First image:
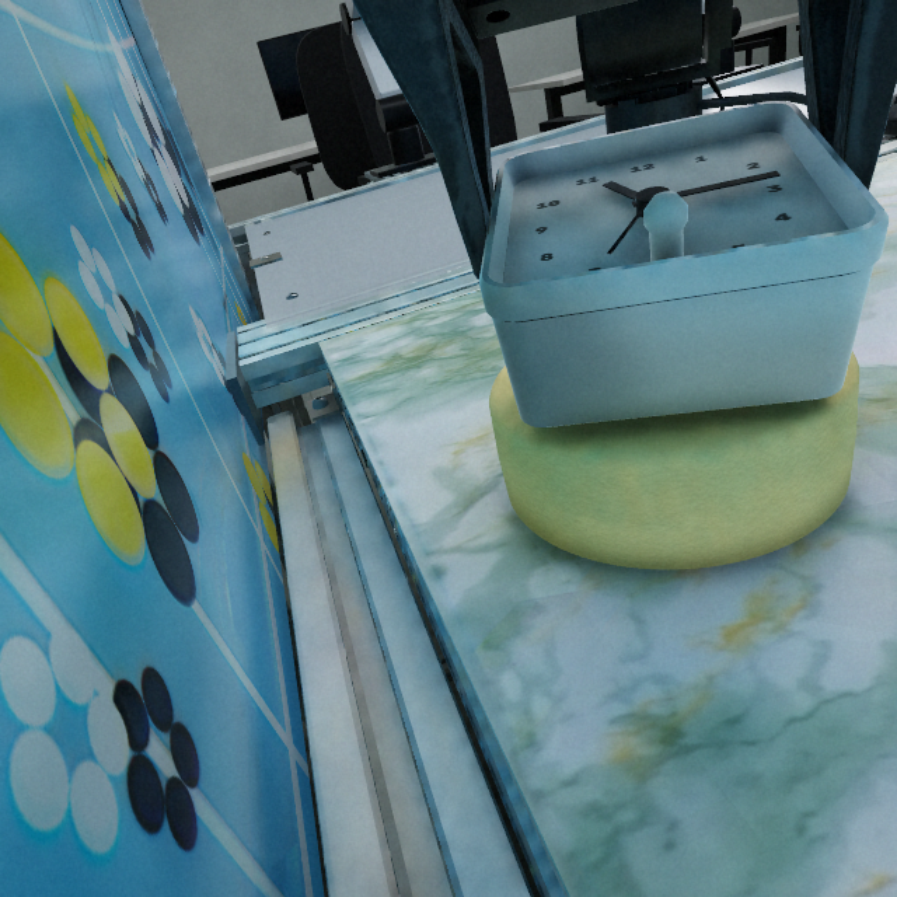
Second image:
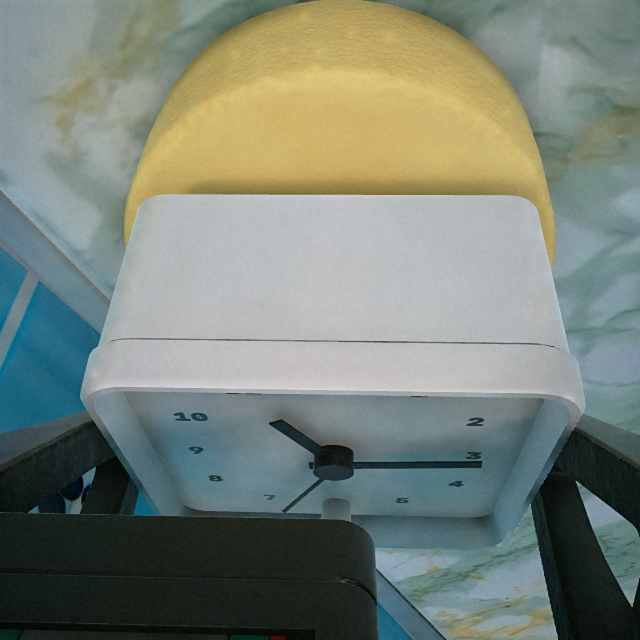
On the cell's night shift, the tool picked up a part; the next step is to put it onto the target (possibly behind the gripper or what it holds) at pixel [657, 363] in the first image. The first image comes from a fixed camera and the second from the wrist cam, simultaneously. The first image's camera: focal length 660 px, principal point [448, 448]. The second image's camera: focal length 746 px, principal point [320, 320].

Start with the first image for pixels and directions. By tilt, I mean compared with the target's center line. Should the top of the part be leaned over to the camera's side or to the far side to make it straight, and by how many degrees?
To the far side, 12 degrees.
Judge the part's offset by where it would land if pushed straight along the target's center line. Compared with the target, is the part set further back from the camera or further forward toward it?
Further forward
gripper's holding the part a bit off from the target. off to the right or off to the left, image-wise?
to the right
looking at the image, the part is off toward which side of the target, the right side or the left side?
the right side
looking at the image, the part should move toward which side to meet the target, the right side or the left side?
the left side
